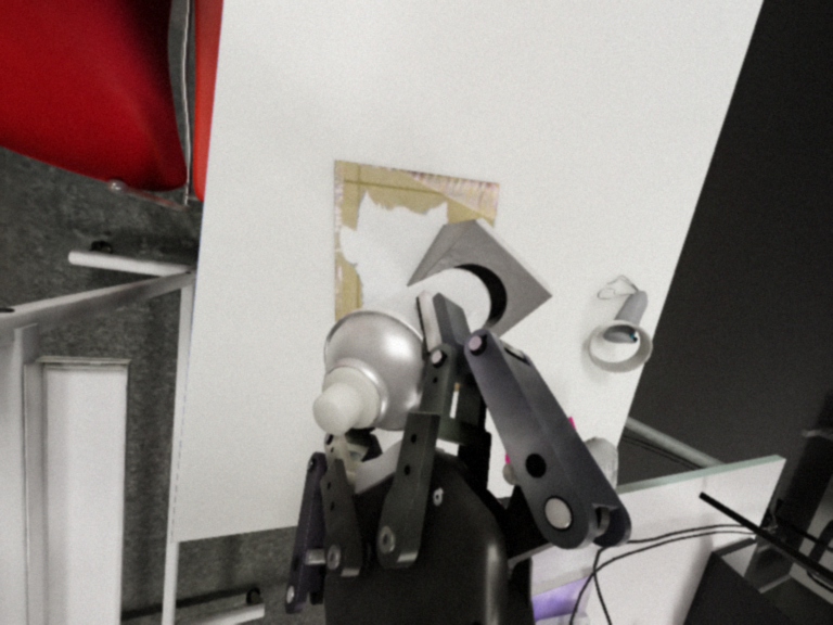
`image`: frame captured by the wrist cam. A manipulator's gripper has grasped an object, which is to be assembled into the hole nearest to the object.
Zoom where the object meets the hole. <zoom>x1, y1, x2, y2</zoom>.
<zoom>230, 170, 550, 490</zoom>
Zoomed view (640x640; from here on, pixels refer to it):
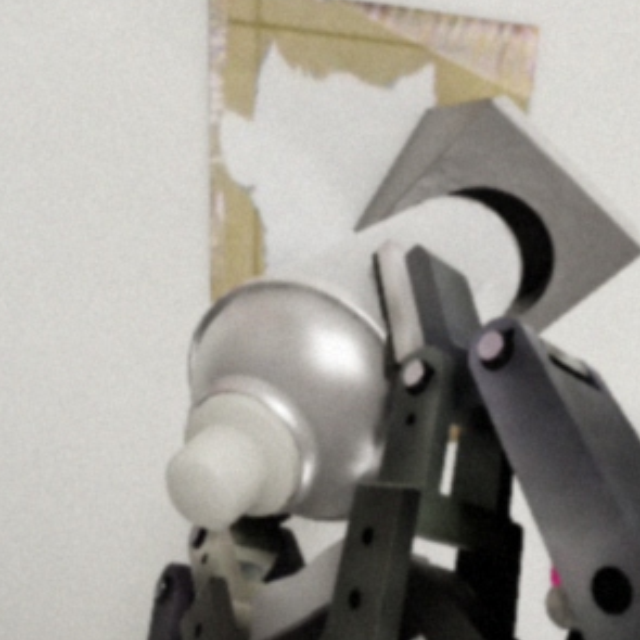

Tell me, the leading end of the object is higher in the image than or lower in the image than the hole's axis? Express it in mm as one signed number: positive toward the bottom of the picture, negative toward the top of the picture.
3.6

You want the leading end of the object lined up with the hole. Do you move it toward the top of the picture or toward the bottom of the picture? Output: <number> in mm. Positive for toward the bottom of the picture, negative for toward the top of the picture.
-3.6

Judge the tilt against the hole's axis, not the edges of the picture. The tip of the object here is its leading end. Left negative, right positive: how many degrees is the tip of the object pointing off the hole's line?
3°

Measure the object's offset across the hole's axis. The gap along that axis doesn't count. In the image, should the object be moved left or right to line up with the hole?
Right

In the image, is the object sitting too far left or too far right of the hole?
Left

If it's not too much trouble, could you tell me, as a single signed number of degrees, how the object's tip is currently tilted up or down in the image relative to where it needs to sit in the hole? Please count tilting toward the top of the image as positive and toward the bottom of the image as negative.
-4°

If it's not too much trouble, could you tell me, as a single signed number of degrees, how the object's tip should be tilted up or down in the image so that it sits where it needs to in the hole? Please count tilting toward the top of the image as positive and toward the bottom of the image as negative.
+4°
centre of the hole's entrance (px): [479, 258]
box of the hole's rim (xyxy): [410, 187, 554, 323]
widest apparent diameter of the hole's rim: 145 px
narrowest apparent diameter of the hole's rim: 135 px
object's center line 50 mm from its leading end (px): [416, 296]
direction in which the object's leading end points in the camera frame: [0.38, -0.27, 0.88]
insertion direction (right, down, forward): [0.33, -0.33, 0.88]
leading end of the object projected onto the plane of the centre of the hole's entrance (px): [452, 262]
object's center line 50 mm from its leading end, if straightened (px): [423, 304]
